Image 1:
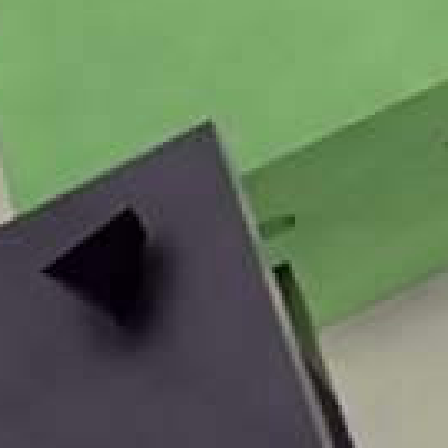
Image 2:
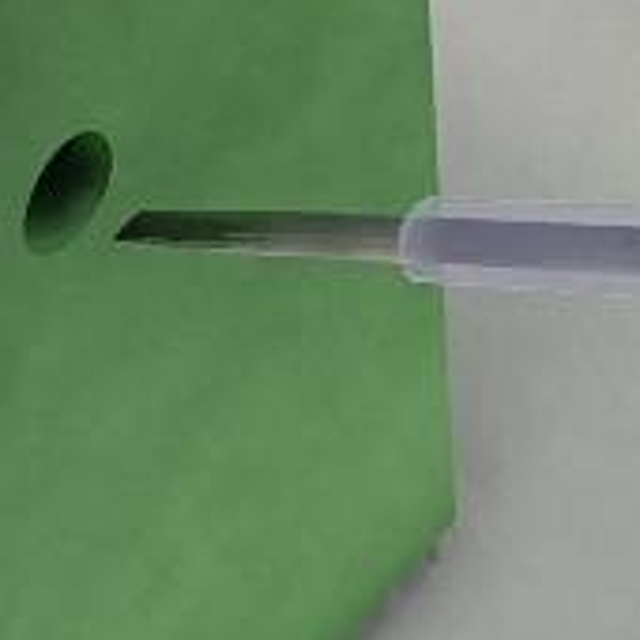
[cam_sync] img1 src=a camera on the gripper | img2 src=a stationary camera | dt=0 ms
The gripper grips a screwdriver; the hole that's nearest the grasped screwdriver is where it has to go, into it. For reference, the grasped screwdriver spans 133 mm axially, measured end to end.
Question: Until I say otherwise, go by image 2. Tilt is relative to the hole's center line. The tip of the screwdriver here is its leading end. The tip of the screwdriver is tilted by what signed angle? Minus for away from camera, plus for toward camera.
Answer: -15°
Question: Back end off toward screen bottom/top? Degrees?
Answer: Toward screen top, 16°
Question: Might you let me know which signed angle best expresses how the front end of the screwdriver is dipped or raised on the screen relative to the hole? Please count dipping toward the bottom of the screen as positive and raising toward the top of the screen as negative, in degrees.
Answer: +16°
